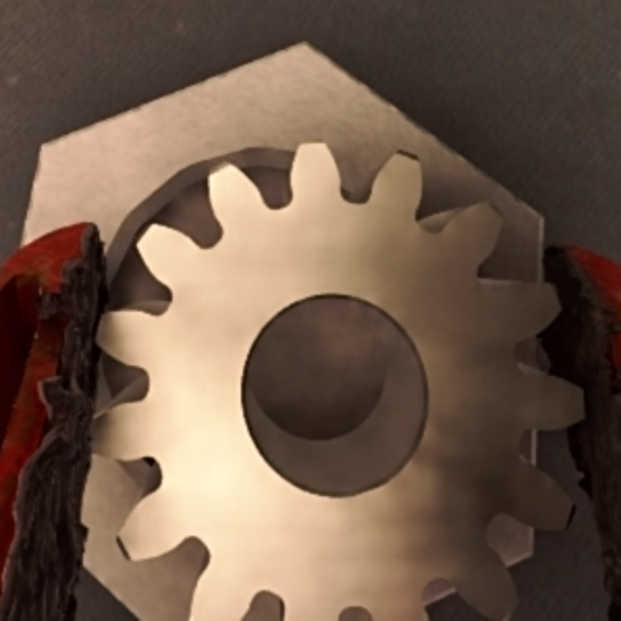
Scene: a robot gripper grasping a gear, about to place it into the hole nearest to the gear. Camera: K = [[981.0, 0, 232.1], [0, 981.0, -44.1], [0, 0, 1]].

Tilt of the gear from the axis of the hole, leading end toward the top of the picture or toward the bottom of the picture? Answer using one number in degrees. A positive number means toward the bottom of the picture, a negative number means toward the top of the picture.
-3.4
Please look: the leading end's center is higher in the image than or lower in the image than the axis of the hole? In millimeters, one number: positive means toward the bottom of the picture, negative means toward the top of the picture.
2.8
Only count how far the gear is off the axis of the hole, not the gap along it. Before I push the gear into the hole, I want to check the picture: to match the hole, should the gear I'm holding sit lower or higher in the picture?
higher
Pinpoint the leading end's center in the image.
(316, 363)
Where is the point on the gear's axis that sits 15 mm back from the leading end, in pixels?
(325, 379)
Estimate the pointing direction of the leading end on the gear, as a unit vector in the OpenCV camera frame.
[0.02, 0.30, 0.95]
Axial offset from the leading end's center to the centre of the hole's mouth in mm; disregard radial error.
Hard to tell from nearly end-on: roughly 0 to 13 mm. A side view would settle it.
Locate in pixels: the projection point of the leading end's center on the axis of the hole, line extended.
(270, 335)
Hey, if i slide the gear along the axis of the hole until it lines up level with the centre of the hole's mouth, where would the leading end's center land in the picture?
(312, 361)
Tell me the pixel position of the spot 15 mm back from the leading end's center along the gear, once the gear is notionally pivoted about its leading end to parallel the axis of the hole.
(325, 369)
